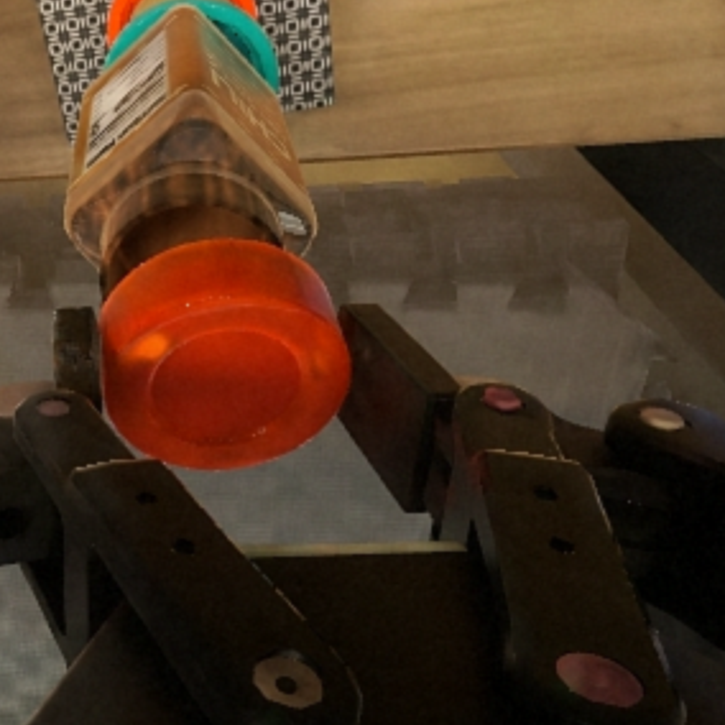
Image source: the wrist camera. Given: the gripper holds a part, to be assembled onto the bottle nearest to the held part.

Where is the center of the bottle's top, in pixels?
[192, 283]

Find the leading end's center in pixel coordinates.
[212, 334]

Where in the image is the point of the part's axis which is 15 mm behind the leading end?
[226, 390]

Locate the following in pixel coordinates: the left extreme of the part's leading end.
[95, 350]

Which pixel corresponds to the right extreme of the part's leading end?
[333, 317]

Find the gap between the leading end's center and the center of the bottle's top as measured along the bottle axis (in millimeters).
12 mm

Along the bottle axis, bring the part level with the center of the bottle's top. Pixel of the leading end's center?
[209, 299]

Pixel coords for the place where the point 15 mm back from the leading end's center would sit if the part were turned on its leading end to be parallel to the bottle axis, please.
[218, 383]

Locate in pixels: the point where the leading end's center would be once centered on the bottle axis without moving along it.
[195, 317]

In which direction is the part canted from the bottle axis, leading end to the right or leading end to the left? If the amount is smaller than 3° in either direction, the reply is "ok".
left

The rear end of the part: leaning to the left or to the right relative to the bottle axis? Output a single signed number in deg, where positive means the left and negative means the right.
-5

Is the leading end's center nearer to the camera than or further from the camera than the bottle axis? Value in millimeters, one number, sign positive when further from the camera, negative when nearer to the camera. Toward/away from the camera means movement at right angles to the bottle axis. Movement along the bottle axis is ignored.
4

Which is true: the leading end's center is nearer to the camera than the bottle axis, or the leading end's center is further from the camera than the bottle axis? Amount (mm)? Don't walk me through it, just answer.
further, 4 mm

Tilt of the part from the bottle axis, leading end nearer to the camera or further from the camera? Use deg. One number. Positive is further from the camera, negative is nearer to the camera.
-7

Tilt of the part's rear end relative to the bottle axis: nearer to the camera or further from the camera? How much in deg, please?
further, 7°
